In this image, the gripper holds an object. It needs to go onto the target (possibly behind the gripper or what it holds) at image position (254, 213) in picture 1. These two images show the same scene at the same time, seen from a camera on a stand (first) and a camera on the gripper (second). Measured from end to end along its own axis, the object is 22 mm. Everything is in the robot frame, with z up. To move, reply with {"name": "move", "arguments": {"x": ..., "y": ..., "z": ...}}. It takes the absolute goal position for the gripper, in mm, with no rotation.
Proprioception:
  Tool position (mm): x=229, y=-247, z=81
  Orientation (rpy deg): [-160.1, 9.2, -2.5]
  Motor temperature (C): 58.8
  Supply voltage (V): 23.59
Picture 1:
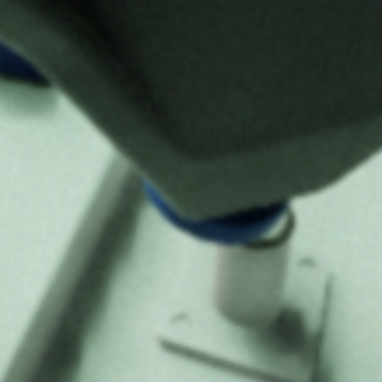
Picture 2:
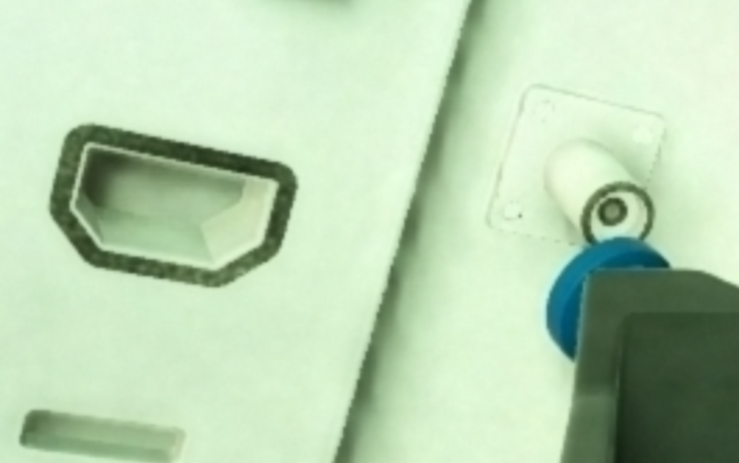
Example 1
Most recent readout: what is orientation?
[-160.1, 9.2, -2.5]
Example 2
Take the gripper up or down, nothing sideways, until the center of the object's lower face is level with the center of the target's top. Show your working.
Now at x=229, y=-247, z=81
Move by x=0, y=0, z=-10
x: 229 + 0 = 229
y: -247 + 0 = -247
z: 81 - 10 = 71
So: {"name": "move", "arguments": {"x": 229, "y": -247, "z": 71}}
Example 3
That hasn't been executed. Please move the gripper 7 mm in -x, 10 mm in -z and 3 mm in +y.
{"name": "move", "arguments": {"x": 222, "y": -244, "z": 71}}
